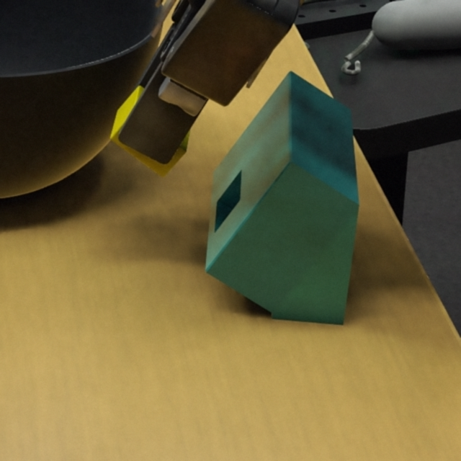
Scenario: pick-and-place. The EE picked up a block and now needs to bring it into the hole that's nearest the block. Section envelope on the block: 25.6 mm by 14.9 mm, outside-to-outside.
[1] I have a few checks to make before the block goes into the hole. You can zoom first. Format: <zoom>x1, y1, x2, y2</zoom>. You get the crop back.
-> <zoom>80, 60, 310, 290</zoom>
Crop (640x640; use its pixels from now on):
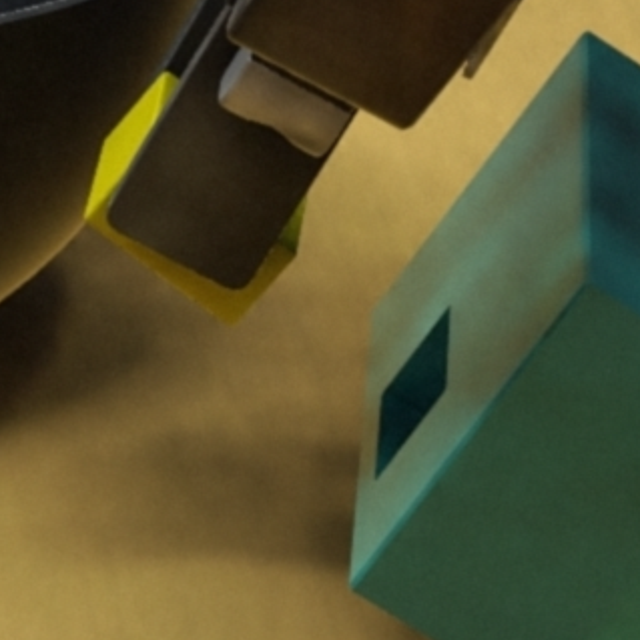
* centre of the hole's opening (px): x=412, y=392
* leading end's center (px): x=272, y=251
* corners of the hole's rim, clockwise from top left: x=450, y=303, x=446, y=389, x=374, y=483, x=381, y=394
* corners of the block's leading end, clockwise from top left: x=312, y=175, x=298, y=256, x=231, y=329, x=248, y=247
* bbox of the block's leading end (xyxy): [231, 175, 312, 329]
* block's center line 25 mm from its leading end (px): x=130, y=147
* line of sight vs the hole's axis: 77 degrees
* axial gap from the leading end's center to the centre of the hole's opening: 26.7 mm
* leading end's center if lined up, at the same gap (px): x=254, y=293
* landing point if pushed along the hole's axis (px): x=430, y=350
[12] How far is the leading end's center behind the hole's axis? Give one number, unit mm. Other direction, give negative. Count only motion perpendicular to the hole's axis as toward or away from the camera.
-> 4.7
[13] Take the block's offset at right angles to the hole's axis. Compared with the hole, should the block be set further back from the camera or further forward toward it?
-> Further forward
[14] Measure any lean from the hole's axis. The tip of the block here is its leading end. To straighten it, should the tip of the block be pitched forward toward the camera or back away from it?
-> The tip should be pitched forward toward the camera.
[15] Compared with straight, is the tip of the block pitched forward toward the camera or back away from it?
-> The tip is pitched back away from the camera.
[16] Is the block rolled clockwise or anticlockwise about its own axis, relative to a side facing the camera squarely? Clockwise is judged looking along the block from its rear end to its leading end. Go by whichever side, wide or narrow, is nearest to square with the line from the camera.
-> clockwise
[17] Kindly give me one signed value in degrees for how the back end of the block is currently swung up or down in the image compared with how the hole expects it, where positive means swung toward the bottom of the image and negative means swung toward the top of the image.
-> -4°
